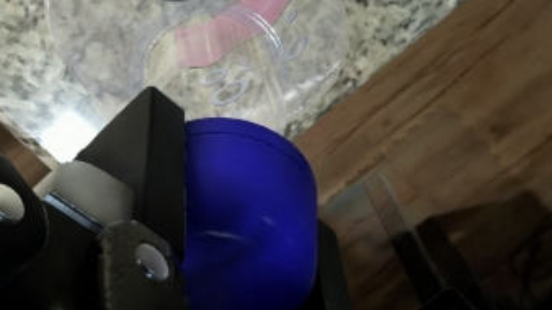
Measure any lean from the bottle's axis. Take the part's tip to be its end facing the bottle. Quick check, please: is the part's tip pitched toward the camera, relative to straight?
Yes
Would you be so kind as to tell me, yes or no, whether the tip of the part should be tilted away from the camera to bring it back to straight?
Yes
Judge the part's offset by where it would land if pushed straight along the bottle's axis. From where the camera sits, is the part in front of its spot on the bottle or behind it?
behind
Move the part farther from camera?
No
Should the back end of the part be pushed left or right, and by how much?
Right, 10°
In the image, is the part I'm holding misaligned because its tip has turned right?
Yes
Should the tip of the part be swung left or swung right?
It should be swung left.
